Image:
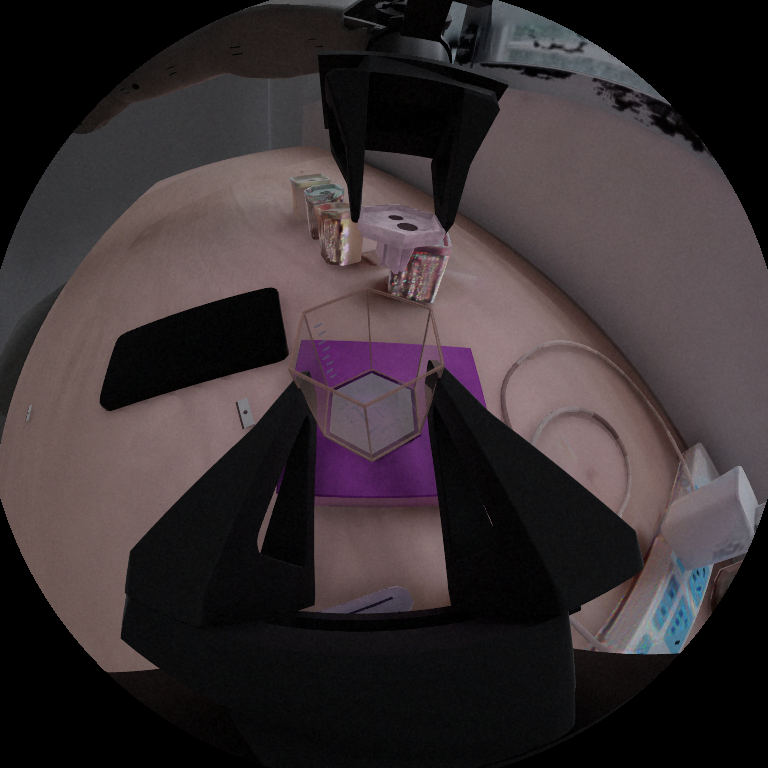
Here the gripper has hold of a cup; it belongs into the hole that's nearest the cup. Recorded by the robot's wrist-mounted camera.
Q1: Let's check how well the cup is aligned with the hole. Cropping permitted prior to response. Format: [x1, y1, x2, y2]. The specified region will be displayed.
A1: [240, 280, 510, 550]
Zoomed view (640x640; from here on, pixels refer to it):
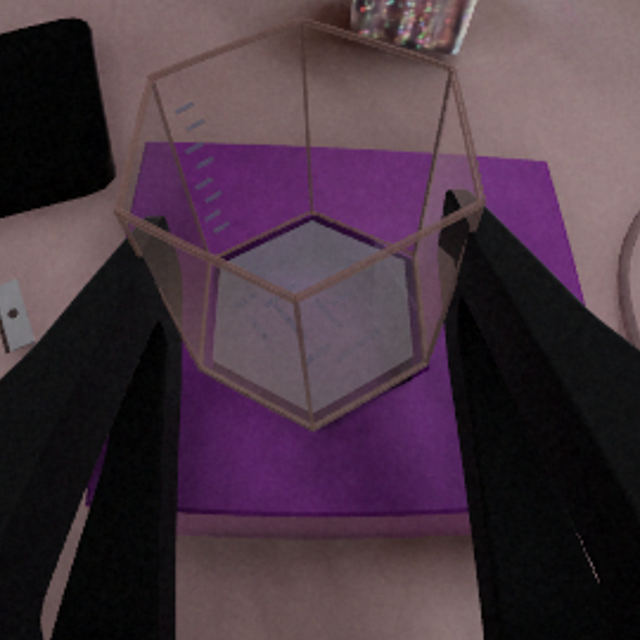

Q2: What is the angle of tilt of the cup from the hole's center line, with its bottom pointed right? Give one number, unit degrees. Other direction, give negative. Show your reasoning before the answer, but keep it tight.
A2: Bottom at (312, 312)
30 mm back along its center line: (304, 200)
If it were straight, that would be at (326, 203)
The difference has a component of 22.4 px left
At about 7.39 px/mm, that's 22.4 / 7.39 = 3.0 mm
Its tail end leans asin(3.0 / 30) = 6° that way, so its bottom points right
So: 6

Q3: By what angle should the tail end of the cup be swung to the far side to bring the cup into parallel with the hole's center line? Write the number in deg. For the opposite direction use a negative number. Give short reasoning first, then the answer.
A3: Bottom at (312, 312)
30 mm back along its center line: (304, 200)
If it were straight, that would be at (326, 203)
The difference has a component of 0.5 px to the far side
At about 5.75 px/mm, that's 0.5 / 5.75 = 0.1 mm
Its tail end leans asin(0.1 / 30) = 0° that way
So: 0

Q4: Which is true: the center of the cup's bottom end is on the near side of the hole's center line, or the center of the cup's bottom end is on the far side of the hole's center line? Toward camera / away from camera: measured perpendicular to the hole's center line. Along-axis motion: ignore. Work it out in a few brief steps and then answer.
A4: Bottom at (312, 312), hole at (318, 311)
Gap along the axis ≈ 6.4 mm
Pushed straight in, it lands at (310, 329)
Its miss has a component of 18.8 px to the near side
Scale that way ≈ 4.78 px/mm
Offset = 18.8 / 4.78 = 3.9 mm
So: near side
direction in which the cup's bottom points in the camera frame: [0.00, 0.58, 0.81]
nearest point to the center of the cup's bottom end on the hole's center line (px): (321, 293)
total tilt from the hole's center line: 6°
